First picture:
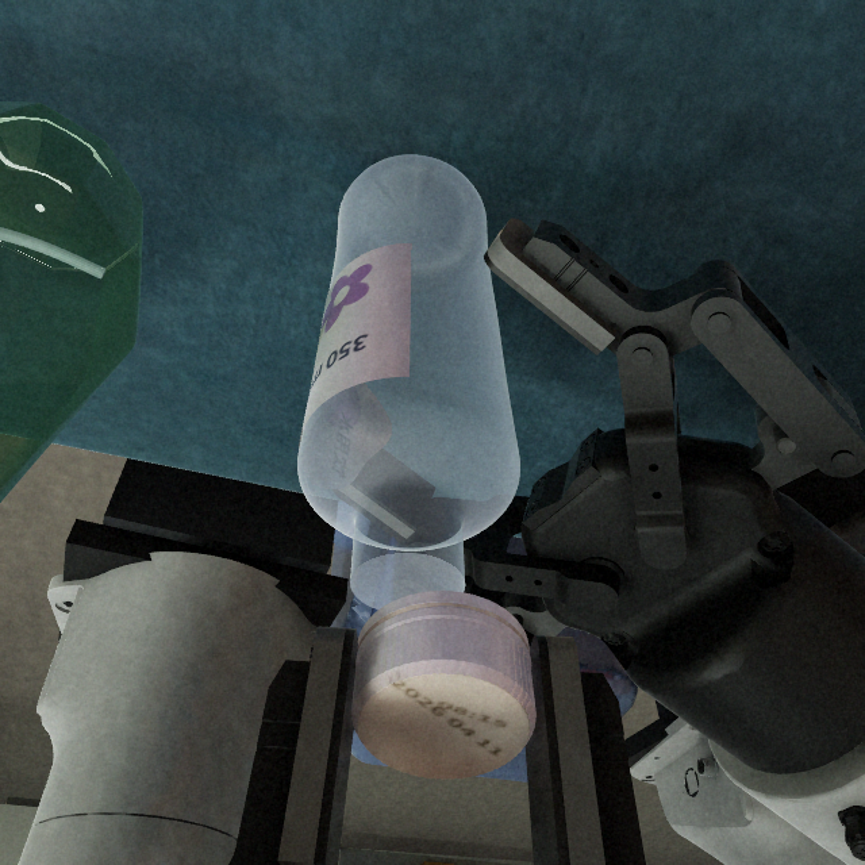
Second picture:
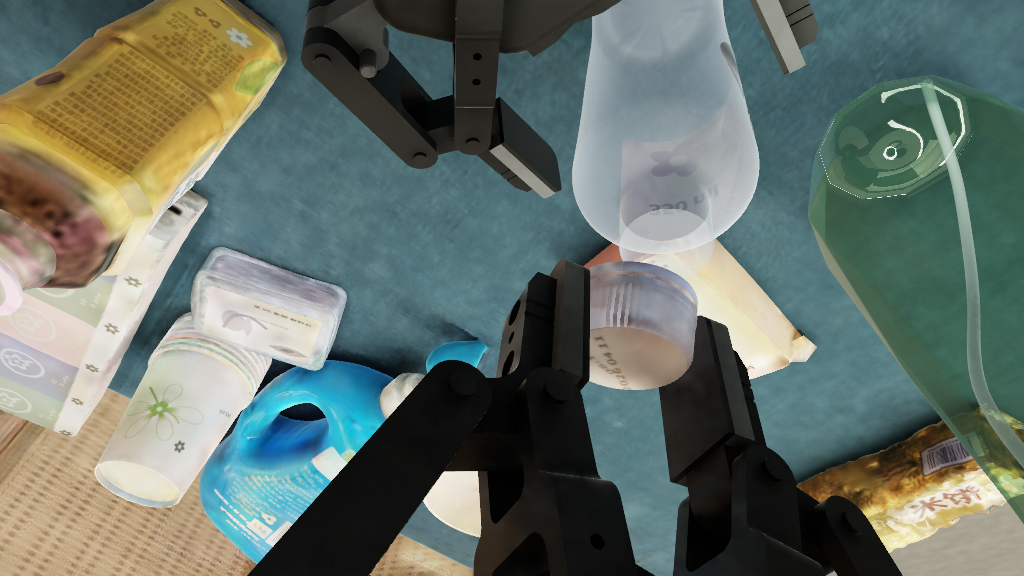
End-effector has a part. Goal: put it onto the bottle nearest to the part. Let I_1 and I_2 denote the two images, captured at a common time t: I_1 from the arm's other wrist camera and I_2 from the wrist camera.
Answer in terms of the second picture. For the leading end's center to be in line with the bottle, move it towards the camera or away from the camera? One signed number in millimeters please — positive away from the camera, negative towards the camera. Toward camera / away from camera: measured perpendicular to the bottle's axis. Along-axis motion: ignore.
-1.9
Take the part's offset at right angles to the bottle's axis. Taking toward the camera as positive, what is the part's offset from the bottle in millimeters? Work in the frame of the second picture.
-1.9 mm
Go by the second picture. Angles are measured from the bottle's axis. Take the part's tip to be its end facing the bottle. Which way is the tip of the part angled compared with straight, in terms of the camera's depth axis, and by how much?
Toward the camera, 12°
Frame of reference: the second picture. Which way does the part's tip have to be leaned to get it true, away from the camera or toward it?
Away
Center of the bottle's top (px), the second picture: [666, 246]
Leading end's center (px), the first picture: [443, 651]
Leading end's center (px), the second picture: [630, 301]
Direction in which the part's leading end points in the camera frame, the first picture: [0.02, -0.54, 0.84]
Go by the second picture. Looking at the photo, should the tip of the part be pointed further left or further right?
It should be pointed further left.
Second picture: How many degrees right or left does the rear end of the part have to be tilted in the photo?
6° right.
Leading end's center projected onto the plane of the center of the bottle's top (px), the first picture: [442, 567]
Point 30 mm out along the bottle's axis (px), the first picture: [403, 724]
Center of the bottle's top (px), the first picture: [407, 585]
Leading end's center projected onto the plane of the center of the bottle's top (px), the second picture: [629, 254]
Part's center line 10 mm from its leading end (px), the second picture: [627, 334]
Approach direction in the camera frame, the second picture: [0.11, -0.66, 0.74]
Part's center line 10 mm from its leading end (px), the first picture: [442, 695]
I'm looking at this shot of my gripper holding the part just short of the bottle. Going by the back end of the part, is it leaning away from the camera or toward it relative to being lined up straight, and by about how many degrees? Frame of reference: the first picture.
Toward the camera, 13°
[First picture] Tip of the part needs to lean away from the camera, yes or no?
No
